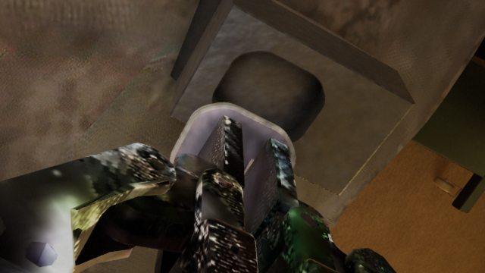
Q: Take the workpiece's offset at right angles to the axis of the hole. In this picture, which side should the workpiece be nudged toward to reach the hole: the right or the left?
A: It should be nudged toward the right.
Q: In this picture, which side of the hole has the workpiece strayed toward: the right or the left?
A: It has strayed toward the left.
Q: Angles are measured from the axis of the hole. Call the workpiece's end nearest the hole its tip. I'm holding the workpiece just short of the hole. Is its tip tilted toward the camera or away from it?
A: Away from the camera.
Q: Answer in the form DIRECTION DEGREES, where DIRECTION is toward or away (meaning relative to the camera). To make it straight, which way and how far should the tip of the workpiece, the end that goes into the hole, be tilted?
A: toward 12
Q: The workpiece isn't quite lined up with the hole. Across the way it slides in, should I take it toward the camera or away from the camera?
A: toward
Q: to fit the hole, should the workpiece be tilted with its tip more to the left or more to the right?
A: right
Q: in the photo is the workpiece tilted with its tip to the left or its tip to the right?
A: left
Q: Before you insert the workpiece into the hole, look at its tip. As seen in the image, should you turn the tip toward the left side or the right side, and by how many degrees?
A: The right side, 7 degrees
